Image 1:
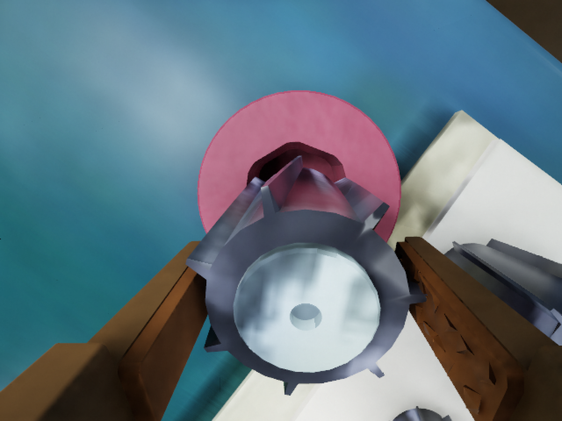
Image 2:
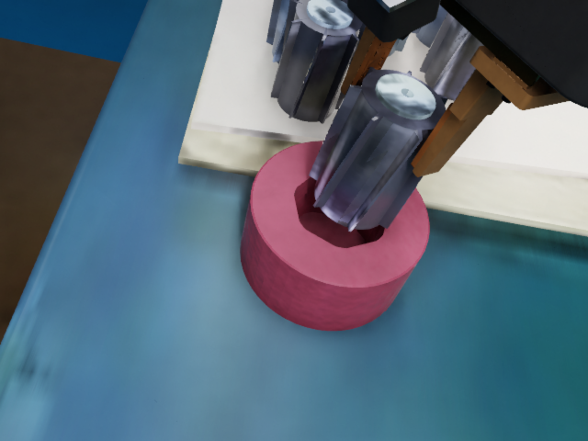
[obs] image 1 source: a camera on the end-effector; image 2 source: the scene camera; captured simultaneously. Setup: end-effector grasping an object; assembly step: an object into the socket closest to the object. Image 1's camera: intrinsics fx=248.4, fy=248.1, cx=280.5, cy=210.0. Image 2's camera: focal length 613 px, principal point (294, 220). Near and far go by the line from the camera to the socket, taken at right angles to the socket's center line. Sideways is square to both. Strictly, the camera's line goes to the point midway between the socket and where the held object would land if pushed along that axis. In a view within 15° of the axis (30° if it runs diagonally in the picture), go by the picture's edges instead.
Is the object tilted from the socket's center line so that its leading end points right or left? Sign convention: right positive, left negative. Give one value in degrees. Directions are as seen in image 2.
-4
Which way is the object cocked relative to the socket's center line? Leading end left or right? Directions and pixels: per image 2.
Left
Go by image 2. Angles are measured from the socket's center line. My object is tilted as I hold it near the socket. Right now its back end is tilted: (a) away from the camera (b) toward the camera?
a
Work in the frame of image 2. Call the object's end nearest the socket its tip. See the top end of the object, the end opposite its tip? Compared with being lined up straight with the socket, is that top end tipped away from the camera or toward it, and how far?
Away from the camera, 6 degrees.
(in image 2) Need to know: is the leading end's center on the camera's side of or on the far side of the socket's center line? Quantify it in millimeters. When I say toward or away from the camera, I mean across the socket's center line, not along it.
Far side, 5 mm
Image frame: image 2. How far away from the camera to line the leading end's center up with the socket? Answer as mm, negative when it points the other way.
-5
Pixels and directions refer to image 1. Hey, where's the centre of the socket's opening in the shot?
(296, 198)
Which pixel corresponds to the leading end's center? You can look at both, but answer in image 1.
(298, 211)
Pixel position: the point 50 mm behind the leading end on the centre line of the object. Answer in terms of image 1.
(302, 264)
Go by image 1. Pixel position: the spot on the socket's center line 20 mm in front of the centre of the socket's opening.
(297, 204)
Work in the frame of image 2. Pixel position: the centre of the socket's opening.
(341, 207)
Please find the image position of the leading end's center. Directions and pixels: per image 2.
(350, 199)
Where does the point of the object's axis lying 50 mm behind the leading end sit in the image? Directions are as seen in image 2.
(389, 127)
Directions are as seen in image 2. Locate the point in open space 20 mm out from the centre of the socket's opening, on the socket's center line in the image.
(351, 182)
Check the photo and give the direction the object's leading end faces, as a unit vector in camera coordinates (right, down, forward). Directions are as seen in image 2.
[-0.28, 0.63, 0.72]
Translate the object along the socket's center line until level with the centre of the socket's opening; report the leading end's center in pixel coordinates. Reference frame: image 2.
(349, 202)
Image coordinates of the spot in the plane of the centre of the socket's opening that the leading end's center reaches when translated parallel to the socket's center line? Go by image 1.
(298, 210)
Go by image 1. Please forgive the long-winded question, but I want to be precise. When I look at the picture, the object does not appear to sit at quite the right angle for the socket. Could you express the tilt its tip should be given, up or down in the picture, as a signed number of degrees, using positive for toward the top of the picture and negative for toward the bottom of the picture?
-7°
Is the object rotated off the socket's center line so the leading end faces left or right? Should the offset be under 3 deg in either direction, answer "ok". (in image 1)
ok
